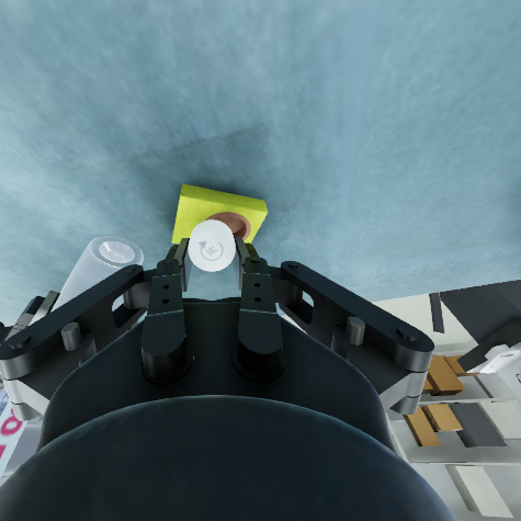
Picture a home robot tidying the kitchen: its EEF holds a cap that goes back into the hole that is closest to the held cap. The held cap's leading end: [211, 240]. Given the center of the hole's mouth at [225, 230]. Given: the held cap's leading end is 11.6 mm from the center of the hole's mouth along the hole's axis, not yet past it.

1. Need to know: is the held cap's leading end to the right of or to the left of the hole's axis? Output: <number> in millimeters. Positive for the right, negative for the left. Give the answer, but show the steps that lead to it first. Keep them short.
Leading end at [211, 240], hole at [225, 230]
Gap along the axis ≈ 11.6 mm
Pushed straight in, it lands at [211, 229]
Its miss has a component of 13.8 px to the left
Scale that way ≈ 1.28 px/mm
Offset = 13.8 / 1.28 = 10.8 mm
=> -10.8
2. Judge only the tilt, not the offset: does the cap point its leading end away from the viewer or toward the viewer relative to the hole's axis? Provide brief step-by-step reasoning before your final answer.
If it were straight, the cap would be seen about 48° from end-on
It's seen about 20° from end-on
Its rear end leans 48 - 20 = 28° toward the viewer, so its leading end points away from the viewer
=> Away
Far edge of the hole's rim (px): [225, 244]
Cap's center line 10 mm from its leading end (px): [211, 245]
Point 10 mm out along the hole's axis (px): [226, 240]
